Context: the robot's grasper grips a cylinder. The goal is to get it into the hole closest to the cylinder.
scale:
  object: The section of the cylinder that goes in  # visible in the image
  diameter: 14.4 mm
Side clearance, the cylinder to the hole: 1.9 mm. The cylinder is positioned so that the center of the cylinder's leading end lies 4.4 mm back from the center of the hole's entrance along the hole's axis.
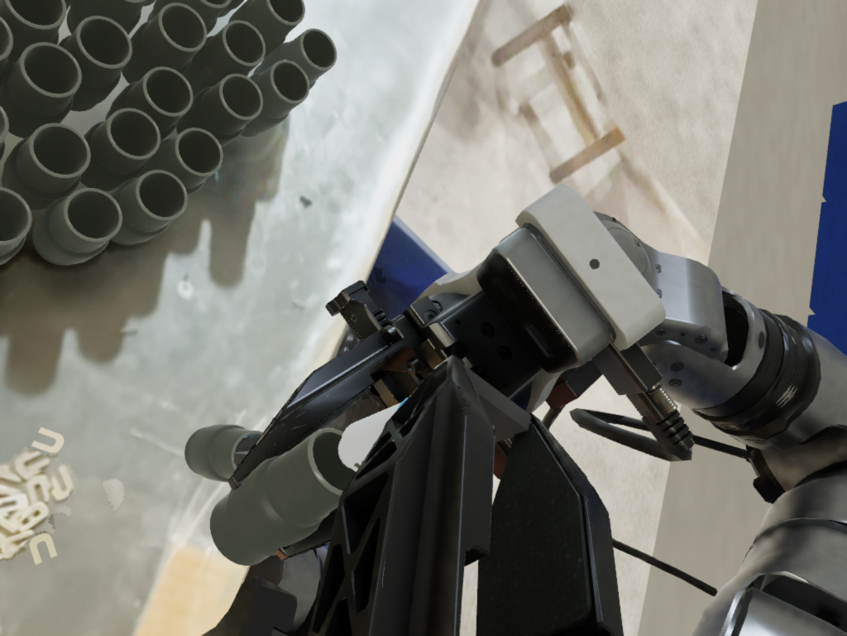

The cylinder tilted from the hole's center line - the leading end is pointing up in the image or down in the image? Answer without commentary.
Up
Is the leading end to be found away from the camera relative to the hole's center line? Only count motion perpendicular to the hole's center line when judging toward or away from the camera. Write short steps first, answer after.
Leading end at (353, 451), hole at (339, 460)
Gap along the axis ≈ 4.4 mm
Pushed straight in, it lands at (343, 458)
Its miss has a component of 4.1 px away from the camera
Scale that way ≈ 2.38 px/mm
Offset = 4.1 / 2.38 = 1.7 mm
Answer: Yes
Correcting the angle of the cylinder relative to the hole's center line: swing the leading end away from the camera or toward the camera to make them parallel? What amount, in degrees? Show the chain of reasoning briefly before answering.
If it were straight, the cylinder would be seen about 50° from end-on
It's seen about 35° from end-on
Its tail end leans 50 - 35 = 15° toward the camera, so its leading end points away from the camera
Answer: Toward, 15 degrees
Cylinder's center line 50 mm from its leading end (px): (472, 407)
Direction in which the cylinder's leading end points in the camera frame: [-0.62, 0.34, 0.71]
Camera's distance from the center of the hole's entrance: 20.1 cm
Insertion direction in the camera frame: [-0.68, 0.55, 0.48]
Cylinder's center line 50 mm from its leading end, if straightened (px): (481, 358)
